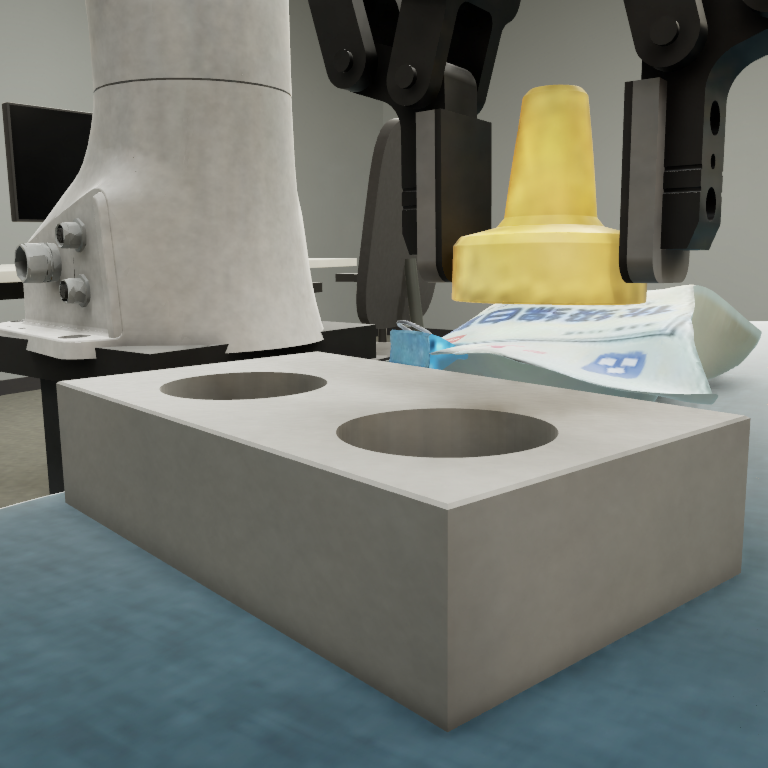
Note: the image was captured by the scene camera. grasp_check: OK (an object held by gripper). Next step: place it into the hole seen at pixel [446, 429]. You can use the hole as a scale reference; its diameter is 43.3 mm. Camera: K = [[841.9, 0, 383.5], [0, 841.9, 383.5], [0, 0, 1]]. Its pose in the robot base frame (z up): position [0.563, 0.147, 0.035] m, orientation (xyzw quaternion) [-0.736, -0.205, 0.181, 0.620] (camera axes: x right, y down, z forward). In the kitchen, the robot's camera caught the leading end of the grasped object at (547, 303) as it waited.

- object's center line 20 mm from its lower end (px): (548, 210)
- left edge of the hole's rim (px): (337, 427)
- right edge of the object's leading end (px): (646, 302)
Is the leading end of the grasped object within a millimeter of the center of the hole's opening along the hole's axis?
no
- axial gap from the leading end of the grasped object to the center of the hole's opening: 22.7 mm
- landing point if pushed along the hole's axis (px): (545, 404)
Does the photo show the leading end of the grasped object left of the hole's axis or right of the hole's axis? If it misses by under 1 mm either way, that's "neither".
right
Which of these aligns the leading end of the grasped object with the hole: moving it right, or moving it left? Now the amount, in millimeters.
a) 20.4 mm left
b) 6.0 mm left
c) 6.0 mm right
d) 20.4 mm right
a
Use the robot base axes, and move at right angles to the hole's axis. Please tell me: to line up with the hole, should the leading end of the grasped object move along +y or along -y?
-y
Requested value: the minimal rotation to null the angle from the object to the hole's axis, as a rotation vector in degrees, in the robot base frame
[1, 1, 0]
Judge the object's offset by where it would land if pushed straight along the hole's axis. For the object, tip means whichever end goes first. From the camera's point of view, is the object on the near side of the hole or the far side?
The far side.
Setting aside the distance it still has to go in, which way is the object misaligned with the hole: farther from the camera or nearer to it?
Farther
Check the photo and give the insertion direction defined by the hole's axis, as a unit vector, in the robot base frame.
[0.00, 0.00, -1.00]
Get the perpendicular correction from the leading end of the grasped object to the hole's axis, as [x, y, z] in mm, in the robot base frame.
[-7.7, -33.0, 0.0]
